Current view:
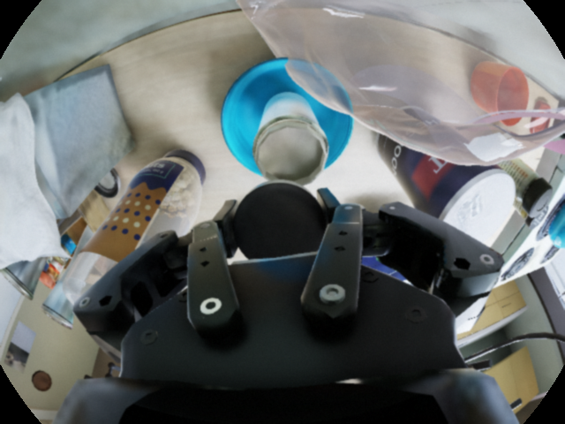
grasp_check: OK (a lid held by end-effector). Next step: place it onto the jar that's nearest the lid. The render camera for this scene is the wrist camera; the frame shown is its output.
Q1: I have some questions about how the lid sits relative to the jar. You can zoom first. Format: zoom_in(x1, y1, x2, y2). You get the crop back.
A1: zoom_in(150, 90, 380, 320)
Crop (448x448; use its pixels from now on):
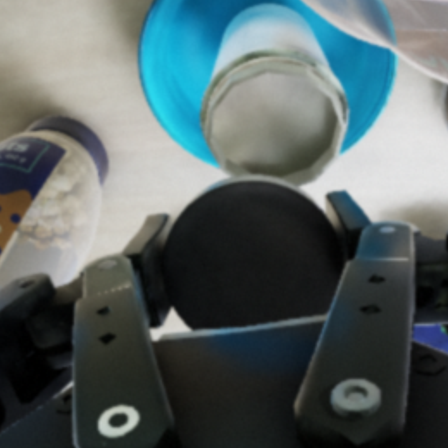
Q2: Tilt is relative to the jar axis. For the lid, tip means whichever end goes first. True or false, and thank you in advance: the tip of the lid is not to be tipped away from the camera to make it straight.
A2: True
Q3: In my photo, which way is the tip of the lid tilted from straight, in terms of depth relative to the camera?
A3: Away from the camera
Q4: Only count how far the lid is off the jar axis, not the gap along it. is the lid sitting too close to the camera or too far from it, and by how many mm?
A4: too far from the camera, 25.7 mm
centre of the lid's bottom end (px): [252, 259]
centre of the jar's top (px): [275, 134]
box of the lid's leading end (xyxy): [169, 174, 336, 334]
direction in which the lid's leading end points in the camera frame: [0.00, -0.26, 0.97]
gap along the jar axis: 28.7 mm
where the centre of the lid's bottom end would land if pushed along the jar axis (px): [253, 201]
